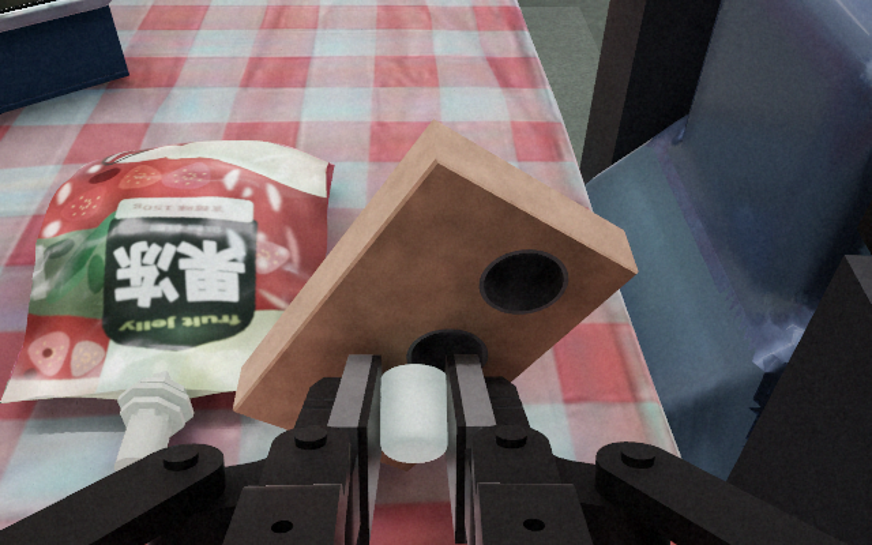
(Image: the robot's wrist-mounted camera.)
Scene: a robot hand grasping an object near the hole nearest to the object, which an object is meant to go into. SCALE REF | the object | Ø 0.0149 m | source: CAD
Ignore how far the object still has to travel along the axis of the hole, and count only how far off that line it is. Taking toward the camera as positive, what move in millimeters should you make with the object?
1.5 mm
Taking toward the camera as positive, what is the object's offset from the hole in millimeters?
-1.5 mm
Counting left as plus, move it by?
-7.2 mm
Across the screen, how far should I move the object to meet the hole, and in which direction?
7.2 mm to the right
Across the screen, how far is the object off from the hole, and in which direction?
7.2 mm to the left
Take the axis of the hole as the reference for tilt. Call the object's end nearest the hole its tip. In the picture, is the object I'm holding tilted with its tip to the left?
No
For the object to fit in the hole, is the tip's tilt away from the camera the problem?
No
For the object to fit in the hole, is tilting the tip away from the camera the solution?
Yes
